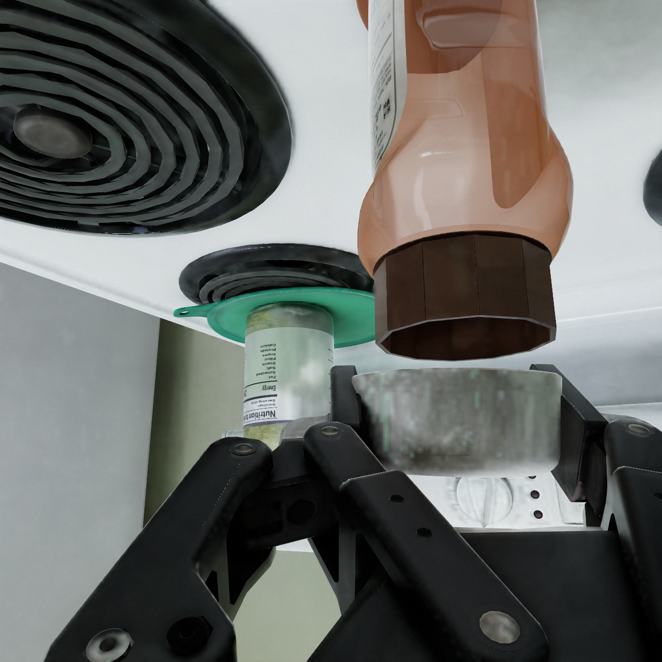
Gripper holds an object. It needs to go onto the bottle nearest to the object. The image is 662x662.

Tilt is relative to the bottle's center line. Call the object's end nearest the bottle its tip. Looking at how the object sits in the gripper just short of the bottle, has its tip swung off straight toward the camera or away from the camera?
Its tip has swung 6° toward the camera.
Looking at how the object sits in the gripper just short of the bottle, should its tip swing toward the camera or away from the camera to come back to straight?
Its tip should swing 6° away from the camera.
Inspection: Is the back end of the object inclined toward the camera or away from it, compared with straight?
The back end is inclined 6° away from the camera.
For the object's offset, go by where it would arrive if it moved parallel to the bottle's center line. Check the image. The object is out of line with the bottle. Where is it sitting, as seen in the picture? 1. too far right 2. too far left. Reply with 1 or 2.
2
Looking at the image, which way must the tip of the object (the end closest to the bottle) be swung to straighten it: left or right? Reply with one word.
left
